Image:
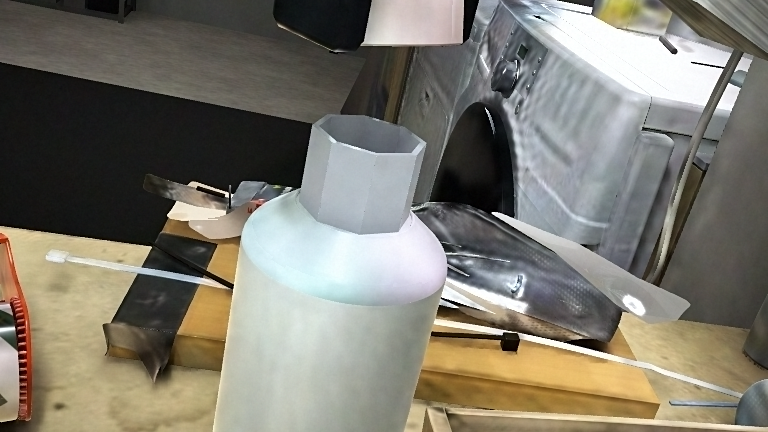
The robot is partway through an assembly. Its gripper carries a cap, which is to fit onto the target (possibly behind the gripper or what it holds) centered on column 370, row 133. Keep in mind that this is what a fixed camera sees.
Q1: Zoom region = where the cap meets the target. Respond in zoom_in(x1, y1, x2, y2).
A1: zoom_in(270, 0, 540, 270)
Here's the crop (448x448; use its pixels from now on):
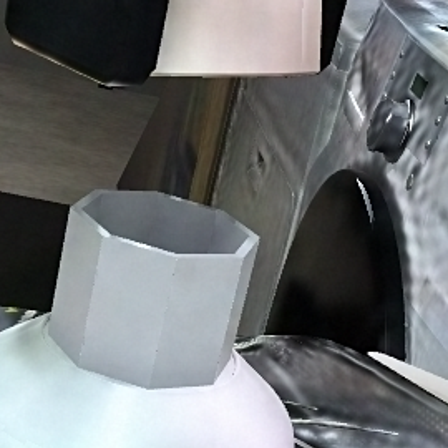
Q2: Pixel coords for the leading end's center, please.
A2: (196, 72)
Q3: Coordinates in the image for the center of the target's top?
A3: (166, 222)
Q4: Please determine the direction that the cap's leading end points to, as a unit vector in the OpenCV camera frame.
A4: [-0.01, 0.97, 0.25]
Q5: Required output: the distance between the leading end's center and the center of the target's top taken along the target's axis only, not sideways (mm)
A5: 21.4 mm
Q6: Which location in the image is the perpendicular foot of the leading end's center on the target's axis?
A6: (197, 71)
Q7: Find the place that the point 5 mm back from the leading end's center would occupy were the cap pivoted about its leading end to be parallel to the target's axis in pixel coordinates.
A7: (204, 34)
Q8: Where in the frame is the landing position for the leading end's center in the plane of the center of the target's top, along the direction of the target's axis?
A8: (165, 223)
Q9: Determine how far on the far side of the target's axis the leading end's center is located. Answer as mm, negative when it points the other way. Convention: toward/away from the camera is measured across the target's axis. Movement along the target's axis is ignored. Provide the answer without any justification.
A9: -0.5
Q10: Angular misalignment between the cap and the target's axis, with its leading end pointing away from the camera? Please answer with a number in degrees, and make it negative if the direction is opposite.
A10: -10
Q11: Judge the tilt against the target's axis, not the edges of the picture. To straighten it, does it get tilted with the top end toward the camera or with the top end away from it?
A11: Top toward
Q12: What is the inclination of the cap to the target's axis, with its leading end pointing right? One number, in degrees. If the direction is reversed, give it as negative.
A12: 12
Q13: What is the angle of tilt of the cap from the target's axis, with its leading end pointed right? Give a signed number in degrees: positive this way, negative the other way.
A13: 12
